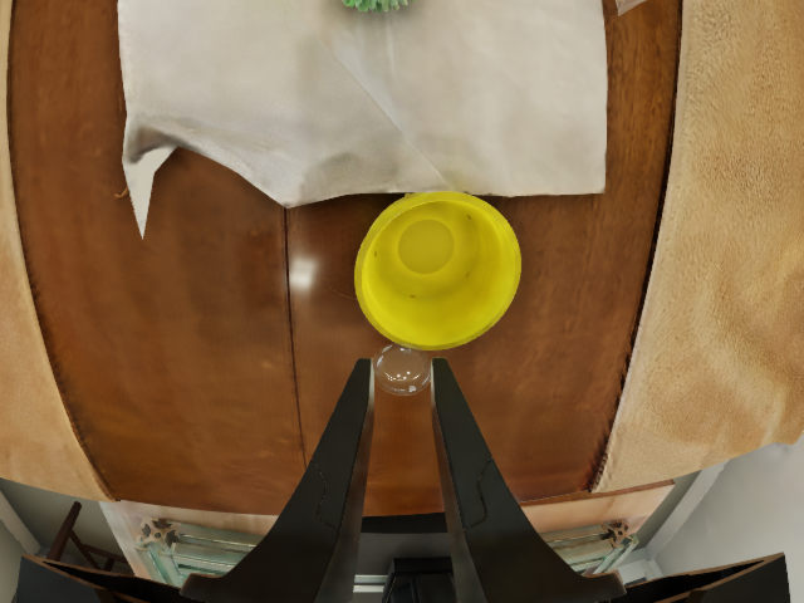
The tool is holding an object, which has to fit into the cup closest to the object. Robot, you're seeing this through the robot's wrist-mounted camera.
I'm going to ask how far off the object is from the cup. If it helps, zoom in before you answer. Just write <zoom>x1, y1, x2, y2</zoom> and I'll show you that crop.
<zoom>230, 140, 610, 520</zoom>
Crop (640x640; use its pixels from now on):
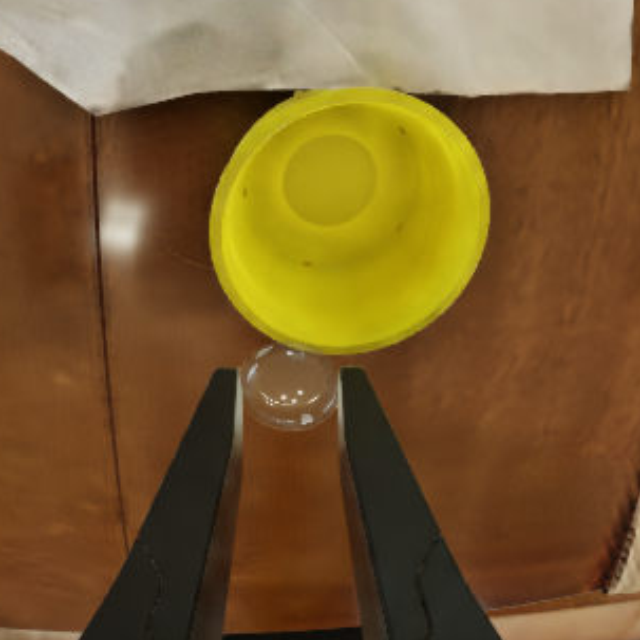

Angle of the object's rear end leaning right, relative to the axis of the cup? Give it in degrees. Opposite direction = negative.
-3

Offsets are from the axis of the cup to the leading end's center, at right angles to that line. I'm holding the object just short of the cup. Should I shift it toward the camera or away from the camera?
I should shift it toward the camera.

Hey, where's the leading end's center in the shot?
(289, 378)

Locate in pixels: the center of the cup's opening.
(355, 232)

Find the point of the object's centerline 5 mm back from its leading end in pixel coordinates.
(290, 394)

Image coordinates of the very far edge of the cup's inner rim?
(386, 339)

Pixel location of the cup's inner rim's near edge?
(317, 107)

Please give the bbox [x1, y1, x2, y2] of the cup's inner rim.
[222, 102, 480, 346]

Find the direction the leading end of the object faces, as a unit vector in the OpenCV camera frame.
[-0.05, -0.43, 0.90]

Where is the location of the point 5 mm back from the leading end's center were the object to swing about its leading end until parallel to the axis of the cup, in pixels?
(292, 393)

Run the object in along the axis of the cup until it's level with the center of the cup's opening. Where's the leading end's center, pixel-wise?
(277, 315)
